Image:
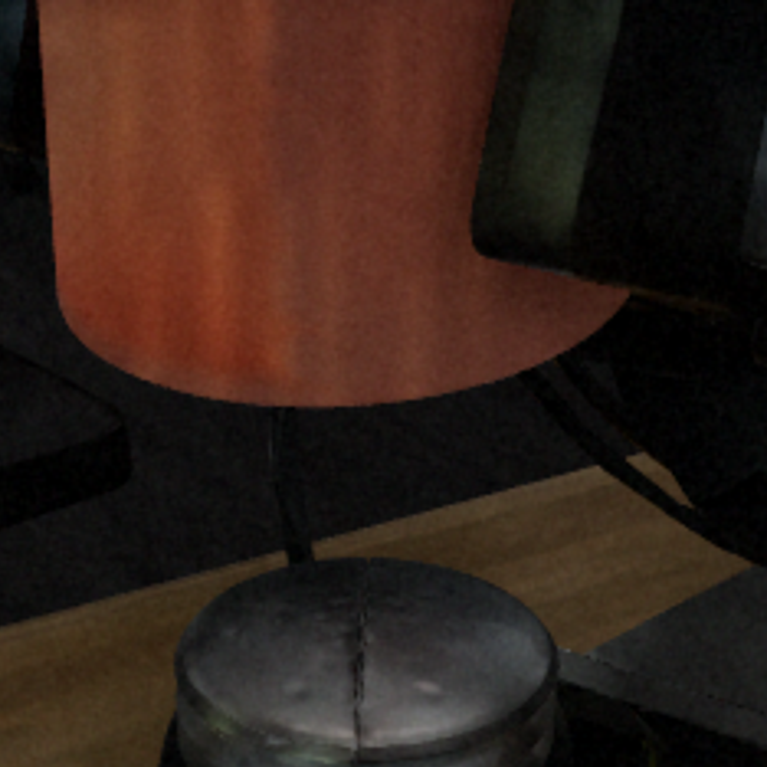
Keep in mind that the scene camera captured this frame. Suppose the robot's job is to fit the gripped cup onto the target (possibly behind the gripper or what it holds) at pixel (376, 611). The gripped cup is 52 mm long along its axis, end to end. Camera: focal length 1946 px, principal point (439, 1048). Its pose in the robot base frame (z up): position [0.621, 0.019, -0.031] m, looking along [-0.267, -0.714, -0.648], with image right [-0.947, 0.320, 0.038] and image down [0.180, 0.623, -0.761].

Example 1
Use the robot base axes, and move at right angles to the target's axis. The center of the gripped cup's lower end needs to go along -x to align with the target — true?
yes

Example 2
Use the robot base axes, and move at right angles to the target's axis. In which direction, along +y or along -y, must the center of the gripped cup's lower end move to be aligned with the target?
-y

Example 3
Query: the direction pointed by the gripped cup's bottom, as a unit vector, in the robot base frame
[-0.09, -0.06, -0.99]

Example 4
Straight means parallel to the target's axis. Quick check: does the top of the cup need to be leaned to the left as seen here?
No.

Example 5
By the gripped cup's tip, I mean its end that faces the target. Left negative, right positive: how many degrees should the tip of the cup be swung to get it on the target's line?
-4°

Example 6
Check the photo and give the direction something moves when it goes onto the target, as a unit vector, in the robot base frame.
[0.00, 0.00, -1.00]

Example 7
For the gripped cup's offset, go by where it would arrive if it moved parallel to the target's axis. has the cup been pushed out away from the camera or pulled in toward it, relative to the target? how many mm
pulled in toward the camera, 3 mm

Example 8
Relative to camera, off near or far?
Near

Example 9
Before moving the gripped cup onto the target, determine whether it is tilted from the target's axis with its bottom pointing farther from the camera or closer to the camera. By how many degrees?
5° farther

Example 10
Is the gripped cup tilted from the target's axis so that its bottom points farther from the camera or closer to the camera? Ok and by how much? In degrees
5° farther
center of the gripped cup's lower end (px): (349, 272)
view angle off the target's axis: 62°
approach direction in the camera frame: [-0.04, 0.76, 0.65]
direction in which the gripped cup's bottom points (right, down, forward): [0.03, 0.70, 0.71]
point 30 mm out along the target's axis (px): (383, 222)
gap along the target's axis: 28 mm
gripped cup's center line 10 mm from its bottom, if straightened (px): (350, 117)
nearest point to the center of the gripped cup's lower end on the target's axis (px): (383, 257)
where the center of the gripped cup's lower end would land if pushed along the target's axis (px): (346, 629)
